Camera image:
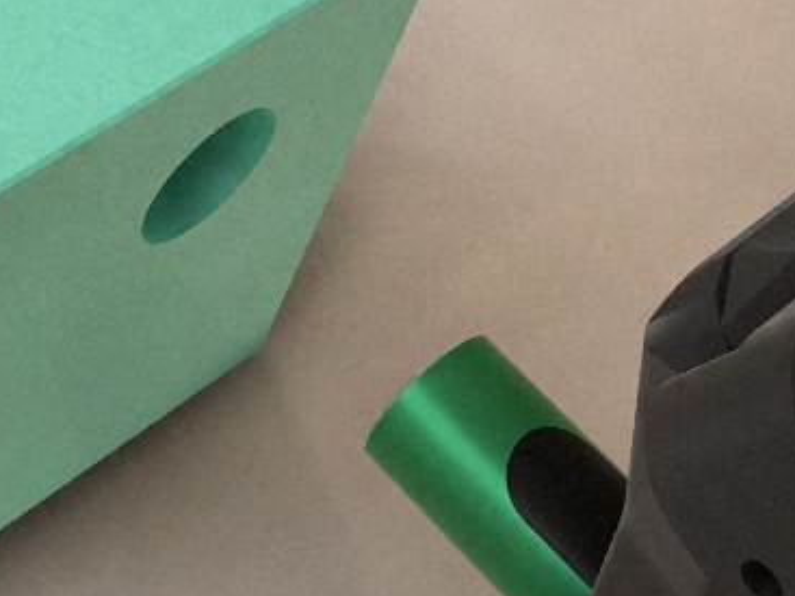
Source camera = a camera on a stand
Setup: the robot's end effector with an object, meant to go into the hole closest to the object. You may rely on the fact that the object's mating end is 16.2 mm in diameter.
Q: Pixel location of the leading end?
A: [421, 390]
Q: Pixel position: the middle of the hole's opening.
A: [209, 176]
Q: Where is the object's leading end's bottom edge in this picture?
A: [360, 449]
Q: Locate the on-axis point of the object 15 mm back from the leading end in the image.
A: [533, 504]
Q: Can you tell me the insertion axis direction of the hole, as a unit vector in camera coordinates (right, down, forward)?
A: [-0.65, -0.66, 0.38]
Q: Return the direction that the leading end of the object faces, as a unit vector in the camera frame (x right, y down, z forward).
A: [-0.63, -0.66, 0.40]
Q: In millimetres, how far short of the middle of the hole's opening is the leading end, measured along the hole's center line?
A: 34 mm
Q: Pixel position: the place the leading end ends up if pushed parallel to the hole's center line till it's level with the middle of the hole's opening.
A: [177, 149]
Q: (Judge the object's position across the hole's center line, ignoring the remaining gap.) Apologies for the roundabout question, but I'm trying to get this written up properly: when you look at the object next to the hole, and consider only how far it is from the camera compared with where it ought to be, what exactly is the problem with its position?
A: It's too close to the camera
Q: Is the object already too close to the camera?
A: Yes
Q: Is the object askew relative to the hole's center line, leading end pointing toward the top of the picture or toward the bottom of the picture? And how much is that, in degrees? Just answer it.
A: up, 1°
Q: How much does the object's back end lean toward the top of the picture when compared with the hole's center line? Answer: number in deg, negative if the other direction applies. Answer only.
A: -1
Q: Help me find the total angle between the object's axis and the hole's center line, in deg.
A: 2°
